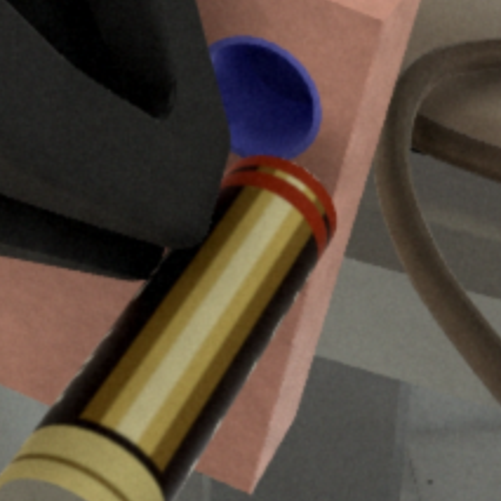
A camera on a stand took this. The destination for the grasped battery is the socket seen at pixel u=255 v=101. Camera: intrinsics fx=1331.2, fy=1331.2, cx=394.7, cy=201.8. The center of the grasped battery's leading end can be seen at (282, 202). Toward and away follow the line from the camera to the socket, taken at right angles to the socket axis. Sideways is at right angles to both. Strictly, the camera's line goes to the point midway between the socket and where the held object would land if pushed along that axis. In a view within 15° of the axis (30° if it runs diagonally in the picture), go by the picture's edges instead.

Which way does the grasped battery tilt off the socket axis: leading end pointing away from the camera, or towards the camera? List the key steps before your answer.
Leading end at (282, 202)
30 mm back along its center line: (160, 382)
If it were straight, that would be at (165, 360)
The difference has a component of 22.5 px away from the camera
At about 7.19 px/mm, that's 22.5 / 7.19 = 3.1 mm
Its tail end leans asin(3.1 / 30) = 6° that way, so its leading end points towards the camera
Answer: Towards
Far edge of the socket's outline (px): (225, 140)
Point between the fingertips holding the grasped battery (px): (183, 210)
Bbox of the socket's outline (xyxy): [197, 43, 313, 155]
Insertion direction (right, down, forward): [0.30, -0.50, 0.81]
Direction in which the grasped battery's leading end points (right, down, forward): [0.33, -0.59, 0.74]
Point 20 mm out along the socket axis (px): (184, 182)
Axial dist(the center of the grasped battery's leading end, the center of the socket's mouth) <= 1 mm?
No
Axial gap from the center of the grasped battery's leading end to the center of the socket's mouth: 13.2 mm
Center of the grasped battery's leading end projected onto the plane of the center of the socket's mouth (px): (322, 147)
